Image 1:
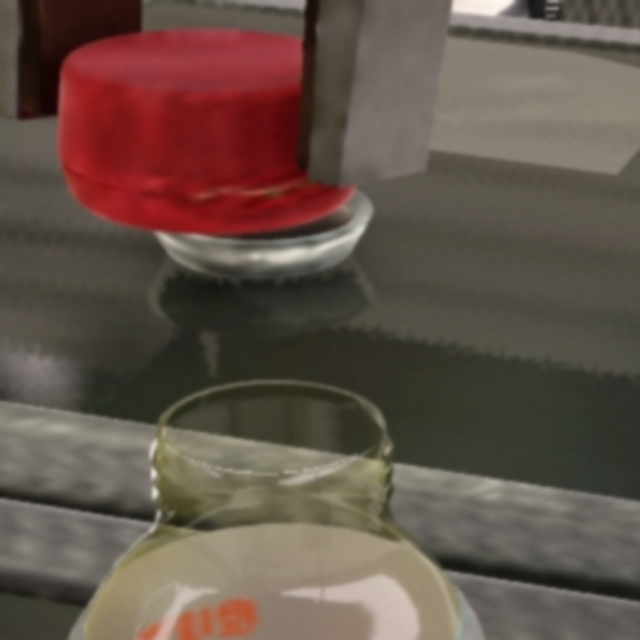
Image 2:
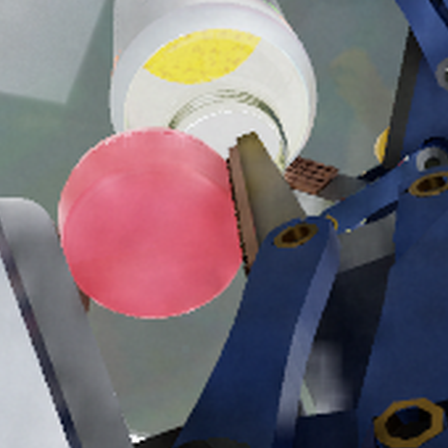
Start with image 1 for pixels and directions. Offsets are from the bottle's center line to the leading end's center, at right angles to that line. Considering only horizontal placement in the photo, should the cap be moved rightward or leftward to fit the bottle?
It should be moved rightward.

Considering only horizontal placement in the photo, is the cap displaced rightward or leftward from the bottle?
It's displaced leftward.

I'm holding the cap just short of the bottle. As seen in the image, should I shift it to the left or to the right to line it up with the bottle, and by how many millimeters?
To the right, 6.3 mm

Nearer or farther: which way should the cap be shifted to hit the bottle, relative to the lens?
Nearer

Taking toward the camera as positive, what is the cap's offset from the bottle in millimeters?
-18.9 mm
